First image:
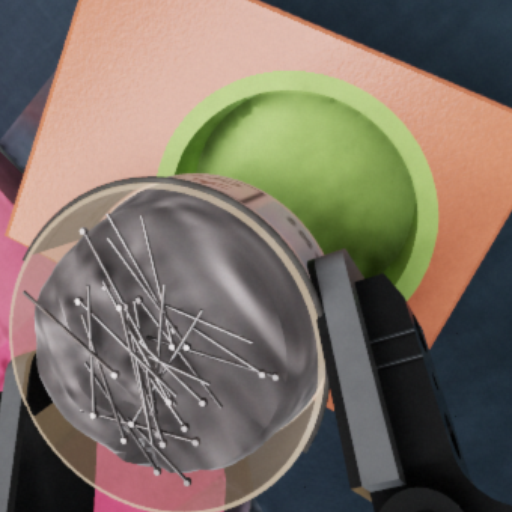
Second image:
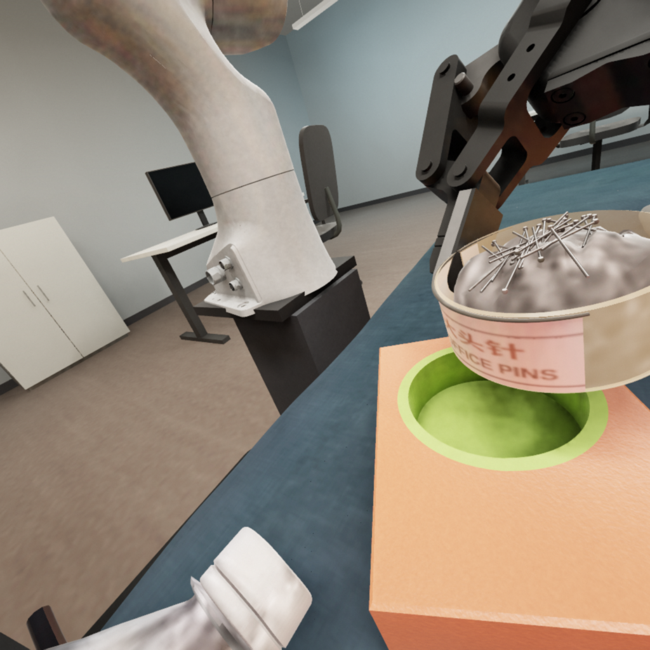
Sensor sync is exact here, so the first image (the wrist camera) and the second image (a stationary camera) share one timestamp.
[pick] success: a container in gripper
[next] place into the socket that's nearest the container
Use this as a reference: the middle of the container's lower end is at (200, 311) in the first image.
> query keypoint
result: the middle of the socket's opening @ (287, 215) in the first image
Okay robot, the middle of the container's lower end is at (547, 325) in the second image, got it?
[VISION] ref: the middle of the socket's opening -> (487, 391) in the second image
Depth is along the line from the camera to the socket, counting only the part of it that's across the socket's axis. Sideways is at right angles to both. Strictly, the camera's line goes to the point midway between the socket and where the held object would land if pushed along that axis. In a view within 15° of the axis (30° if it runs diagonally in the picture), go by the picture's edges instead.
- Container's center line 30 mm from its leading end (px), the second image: (538, 239)
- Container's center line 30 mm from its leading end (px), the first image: (141, 362)
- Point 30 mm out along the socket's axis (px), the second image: (481, 326)
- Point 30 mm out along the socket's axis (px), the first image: (262, 253)
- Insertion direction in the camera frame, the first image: [0.26, -0.20, 0.94]
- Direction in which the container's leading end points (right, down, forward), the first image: [0.28, -0.08, 0.96]
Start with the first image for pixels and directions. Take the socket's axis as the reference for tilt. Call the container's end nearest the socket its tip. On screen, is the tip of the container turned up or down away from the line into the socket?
down
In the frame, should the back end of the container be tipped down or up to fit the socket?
down
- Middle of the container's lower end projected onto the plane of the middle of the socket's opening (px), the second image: (546, 397)
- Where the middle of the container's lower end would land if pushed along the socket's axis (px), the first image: (236, 264)
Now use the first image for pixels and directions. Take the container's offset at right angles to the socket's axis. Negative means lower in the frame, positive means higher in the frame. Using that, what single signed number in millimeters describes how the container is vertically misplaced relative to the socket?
-14 mm
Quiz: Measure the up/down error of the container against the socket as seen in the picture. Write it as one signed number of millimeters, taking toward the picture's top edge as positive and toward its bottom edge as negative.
-14 mm
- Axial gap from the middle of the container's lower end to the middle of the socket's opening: 30 mm
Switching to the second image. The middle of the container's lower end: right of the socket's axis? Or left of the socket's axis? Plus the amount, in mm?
Right, 19 mm
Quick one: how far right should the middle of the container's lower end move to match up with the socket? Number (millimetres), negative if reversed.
-19
